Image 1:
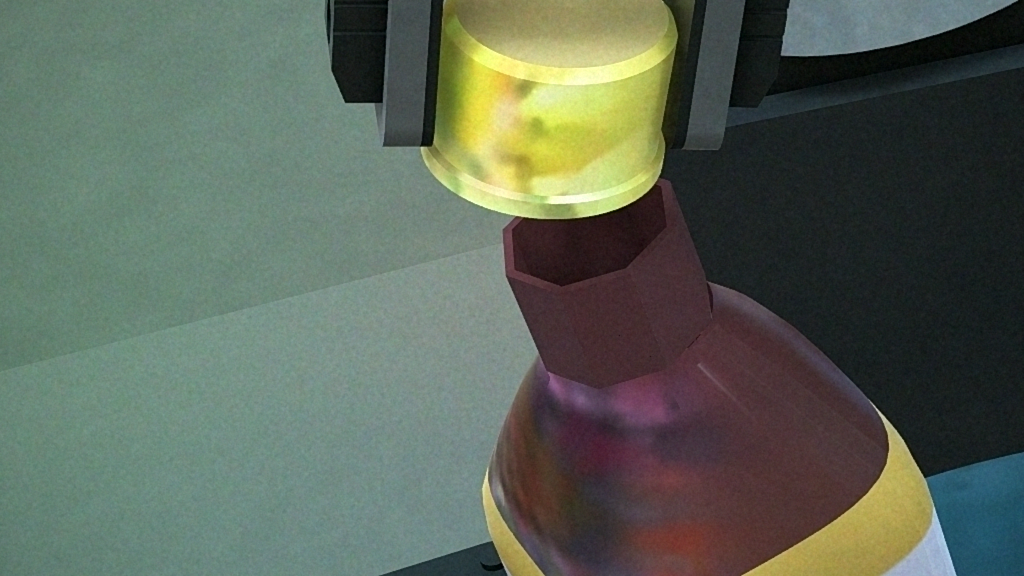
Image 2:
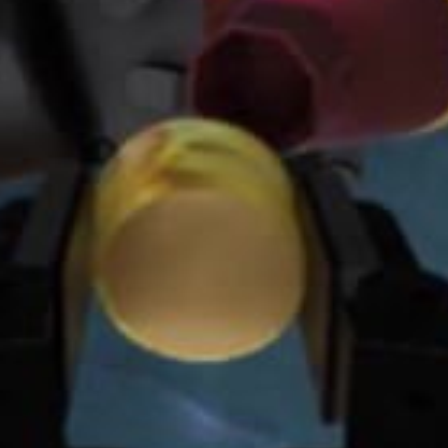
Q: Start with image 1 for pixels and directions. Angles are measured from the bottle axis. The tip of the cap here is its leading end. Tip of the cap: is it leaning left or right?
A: Left.

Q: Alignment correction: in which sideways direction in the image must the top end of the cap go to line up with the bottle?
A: Left

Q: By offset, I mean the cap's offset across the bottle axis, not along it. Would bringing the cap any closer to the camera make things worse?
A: Yes

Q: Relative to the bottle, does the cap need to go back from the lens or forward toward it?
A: Back from the lens, 12.7 mm.

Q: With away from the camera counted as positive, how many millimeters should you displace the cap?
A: 12.7 mm
